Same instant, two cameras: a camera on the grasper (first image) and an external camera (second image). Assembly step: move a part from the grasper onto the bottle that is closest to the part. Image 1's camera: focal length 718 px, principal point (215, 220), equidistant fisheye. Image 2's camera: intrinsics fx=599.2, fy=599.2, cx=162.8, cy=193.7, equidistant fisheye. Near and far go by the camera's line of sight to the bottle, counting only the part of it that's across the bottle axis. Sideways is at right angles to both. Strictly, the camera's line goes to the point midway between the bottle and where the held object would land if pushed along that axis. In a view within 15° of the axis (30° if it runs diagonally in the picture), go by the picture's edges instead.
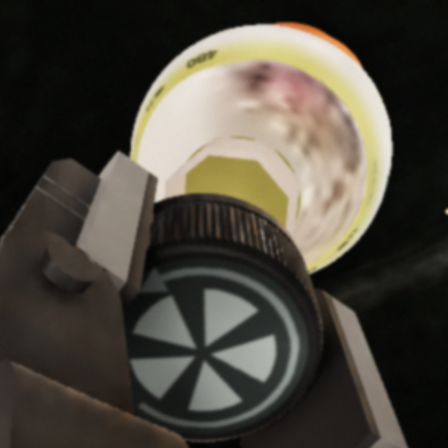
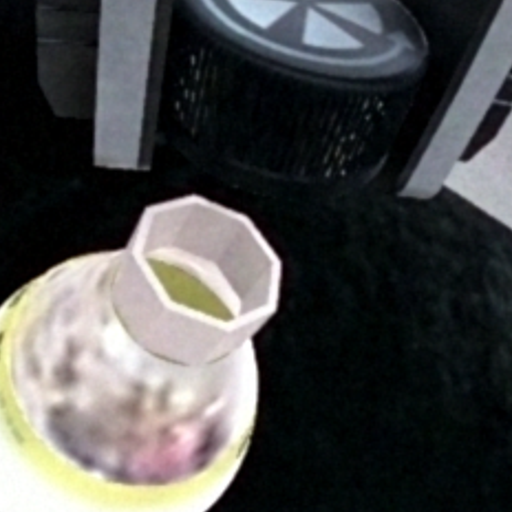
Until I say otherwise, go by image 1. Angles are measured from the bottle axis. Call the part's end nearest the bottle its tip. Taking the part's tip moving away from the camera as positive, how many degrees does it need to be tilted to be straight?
2°
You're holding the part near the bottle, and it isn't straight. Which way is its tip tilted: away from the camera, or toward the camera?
toward
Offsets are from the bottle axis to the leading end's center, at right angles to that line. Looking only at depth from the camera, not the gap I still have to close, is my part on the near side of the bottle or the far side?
It's on the far side.
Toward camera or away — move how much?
4.1 mm toward the camera.
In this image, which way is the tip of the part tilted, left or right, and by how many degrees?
Left, 12 degrees
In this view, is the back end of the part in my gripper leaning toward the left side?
No
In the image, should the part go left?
Yes
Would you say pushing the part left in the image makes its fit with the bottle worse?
No
